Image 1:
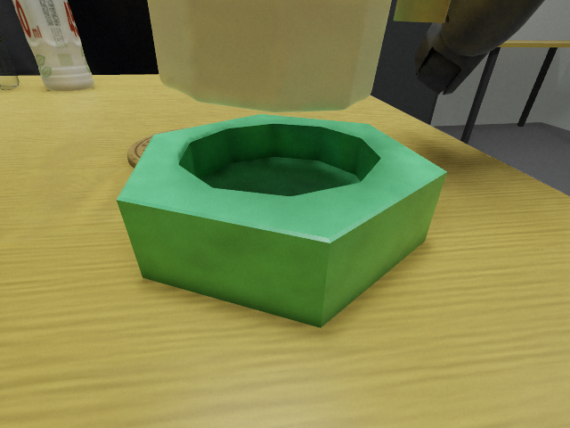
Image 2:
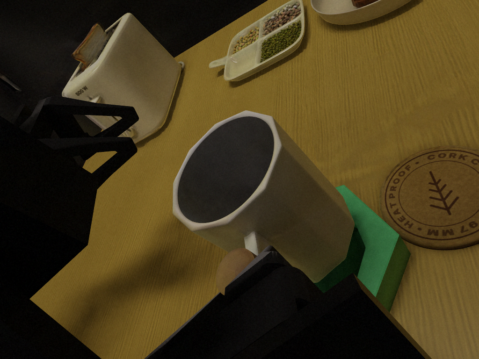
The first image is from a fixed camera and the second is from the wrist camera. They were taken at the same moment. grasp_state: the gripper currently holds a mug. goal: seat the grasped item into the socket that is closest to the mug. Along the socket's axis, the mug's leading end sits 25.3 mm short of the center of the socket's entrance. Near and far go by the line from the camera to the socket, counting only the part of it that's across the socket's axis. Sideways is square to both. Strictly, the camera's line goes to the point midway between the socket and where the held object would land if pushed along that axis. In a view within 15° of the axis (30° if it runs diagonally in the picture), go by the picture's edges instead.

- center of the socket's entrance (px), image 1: (280, 149)
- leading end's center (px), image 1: (268, 88)
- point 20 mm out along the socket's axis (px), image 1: (280, 103)
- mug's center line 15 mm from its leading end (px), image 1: (269, 47)
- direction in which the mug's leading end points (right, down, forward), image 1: [-0.08, 0.83, 0.55]
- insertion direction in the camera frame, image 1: [-0.01, 0.85, 0.53]
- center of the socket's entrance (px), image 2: (311, 253)
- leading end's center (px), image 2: (304, 234)
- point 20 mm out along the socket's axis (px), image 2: (301, 243)
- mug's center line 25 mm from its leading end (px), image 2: (288, 221)
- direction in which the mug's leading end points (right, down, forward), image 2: [0.60, 0.49, 0.64]
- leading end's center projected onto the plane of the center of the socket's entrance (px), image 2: (317, 247)
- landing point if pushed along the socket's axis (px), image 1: (269, 146)
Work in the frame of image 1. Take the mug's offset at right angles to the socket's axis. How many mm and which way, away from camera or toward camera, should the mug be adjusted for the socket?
4.5 mm toward the camera.
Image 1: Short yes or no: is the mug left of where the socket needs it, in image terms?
Yes
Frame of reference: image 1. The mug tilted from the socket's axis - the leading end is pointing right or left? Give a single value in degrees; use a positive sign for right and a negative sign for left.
-4
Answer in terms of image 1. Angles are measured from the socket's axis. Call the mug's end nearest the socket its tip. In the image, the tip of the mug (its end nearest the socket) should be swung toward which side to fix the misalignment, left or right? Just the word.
right
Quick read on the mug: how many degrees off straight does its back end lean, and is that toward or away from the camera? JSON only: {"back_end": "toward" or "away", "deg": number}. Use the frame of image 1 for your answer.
{"back_end": "toward", "deg": 2}
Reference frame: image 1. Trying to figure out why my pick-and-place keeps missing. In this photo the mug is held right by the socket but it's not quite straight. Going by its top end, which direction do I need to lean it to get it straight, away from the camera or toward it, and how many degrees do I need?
Away from the camera, 2°
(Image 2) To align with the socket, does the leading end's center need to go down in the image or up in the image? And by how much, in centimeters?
0.67 cm down
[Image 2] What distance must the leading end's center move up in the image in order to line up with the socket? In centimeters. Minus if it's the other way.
-0.67
